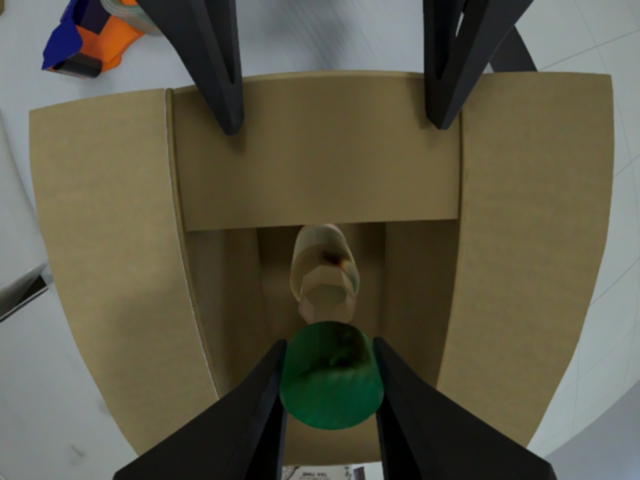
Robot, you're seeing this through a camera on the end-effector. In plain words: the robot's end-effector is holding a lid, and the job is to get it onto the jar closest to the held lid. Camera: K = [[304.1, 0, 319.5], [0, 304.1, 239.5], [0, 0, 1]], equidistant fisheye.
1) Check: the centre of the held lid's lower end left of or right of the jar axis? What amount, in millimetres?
Left, 0.3 mm

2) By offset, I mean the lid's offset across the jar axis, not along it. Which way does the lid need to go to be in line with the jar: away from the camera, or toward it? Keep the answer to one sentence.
It needs to go toward the camera.

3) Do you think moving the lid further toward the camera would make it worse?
No

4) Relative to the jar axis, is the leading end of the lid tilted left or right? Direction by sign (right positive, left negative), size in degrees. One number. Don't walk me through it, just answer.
1

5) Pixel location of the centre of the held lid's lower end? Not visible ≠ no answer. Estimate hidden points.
(329, 358)

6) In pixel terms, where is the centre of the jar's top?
(327, 306)

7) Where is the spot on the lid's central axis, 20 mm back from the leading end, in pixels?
(330, 394)

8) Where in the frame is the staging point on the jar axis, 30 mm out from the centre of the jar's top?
(330, 346)

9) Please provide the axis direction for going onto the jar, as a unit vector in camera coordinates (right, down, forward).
[-0.01, -0.28, 0.96]

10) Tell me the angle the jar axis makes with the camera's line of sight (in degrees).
29 degrees

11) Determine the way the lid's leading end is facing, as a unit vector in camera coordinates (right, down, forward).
[0.02, -0.23, 0.97]

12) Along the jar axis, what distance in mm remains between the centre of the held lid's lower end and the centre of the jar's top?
33.0 mm

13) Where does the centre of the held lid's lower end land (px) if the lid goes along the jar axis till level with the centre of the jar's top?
(327, 313)

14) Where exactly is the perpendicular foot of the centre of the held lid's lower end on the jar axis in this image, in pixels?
(330, 351)
